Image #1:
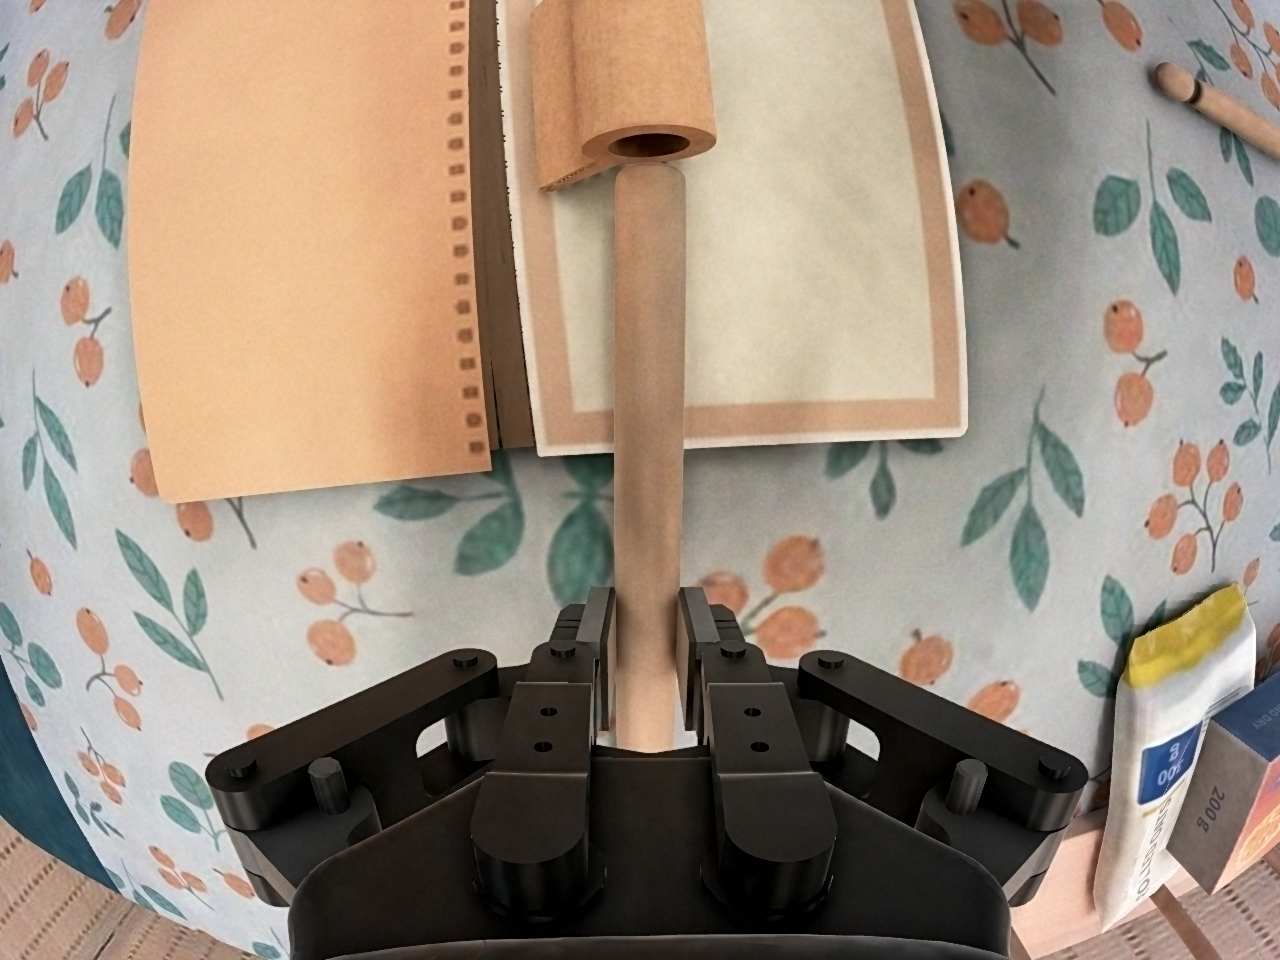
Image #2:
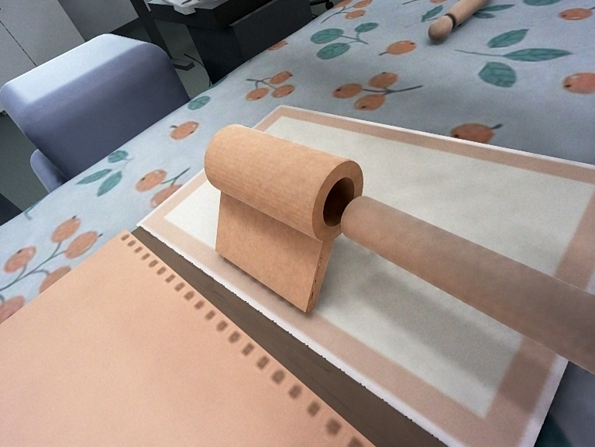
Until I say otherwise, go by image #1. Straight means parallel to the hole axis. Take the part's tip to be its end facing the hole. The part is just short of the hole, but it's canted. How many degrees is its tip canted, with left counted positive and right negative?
-4.4°
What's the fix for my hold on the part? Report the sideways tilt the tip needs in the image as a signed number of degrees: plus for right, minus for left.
-4.4°
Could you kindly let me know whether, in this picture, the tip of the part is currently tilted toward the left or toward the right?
The tip is tilted toward the right.
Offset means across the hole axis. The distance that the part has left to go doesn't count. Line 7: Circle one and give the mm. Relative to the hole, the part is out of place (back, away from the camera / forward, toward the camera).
Back, away from the camera, 4 mm
